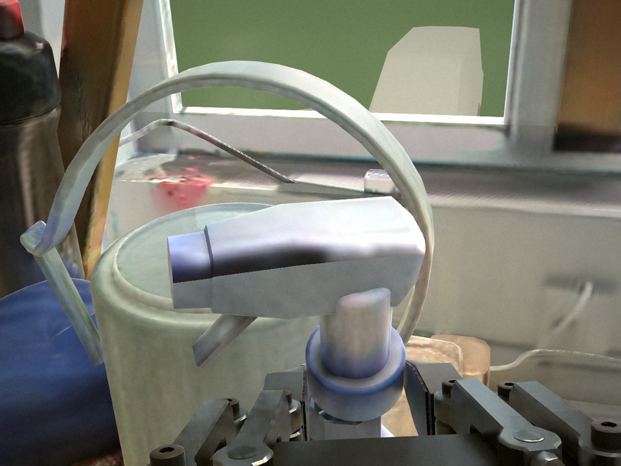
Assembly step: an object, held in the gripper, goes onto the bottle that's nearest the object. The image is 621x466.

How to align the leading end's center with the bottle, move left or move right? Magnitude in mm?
left, 3.8 mm

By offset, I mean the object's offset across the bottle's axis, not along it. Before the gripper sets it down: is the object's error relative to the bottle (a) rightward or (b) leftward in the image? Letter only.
a
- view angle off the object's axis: 34°

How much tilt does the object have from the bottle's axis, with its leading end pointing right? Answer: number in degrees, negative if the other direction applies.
0
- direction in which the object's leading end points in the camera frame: [0.04, 0.72, 0.69]

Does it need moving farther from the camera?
No.

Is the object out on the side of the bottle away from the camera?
Yes
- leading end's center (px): (355, 378)
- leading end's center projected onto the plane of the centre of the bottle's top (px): (355, 393)

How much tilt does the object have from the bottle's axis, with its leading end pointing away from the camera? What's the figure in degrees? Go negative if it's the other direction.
+17

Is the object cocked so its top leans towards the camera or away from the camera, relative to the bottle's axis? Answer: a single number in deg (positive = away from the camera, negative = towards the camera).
-17
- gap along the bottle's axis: 6.4 mm
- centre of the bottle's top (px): (344, 398)
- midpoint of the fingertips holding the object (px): (353, 368)
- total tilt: 17°
